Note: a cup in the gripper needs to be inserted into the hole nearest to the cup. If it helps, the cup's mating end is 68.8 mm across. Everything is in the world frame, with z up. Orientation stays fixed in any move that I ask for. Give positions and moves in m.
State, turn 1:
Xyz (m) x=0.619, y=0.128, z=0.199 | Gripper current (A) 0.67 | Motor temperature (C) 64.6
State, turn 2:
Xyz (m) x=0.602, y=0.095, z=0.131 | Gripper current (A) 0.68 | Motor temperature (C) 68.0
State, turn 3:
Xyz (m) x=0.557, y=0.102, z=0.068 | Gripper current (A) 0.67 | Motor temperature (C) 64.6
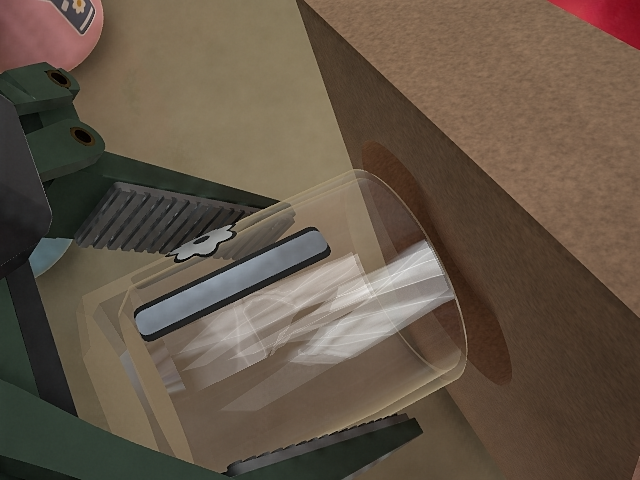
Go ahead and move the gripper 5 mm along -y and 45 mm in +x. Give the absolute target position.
x=0.602, y=0.097, z=0.068
